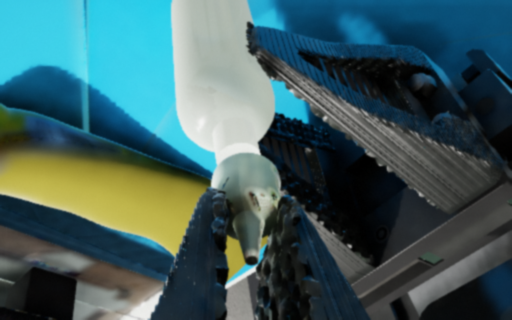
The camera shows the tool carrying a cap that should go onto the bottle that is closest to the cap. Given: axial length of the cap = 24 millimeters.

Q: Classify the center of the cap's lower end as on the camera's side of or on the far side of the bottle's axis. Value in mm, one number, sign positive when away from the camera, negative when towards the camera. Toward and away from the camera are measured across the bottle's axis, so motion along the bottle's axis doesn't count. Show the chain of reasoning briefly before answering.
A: Leading end at (245, 181), bottle at (238, 159)
Gap along the axis ≈ 12.0 mm
Pushed straight on, it lands at (238, 143)
Its miss has a component of 15.7 px towards the camera
Scale that way ≈ 2.95 px/mm
Offset = 15.7 / 2.95 = 5.3 mm
So: -5.3

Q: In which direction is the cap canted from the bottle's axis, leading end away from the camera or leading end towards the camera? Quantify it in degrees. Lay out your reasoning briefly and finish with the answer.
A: If it were straight, the cap would be seen about 49° from end-on
It's seen about 35° from end-on
Its tail end leans 49 - 35 = 14° towards the camera, so its leading end points away from the camera
So: Away, 14 degrees

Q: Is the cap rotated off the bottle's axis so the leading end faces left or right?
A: Right

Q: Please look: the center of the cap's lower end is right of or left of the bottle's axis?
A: Right

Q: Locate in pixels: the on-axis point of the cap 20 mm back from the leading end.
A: (250, 245)

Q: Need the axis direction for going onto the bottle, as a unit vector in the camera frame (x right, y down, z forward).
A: [-0.16, -0.72, 0.68]

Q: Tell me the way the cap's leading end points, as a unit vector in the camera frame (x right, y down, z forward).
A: [-0.06, -0.54, 0.84]

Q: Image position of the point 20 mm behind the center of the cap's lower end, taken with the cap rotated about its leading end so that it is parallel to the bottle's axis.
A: (261, 261)

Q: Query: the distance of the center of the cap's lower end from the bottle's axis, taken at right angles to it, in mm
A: 5.4 mm
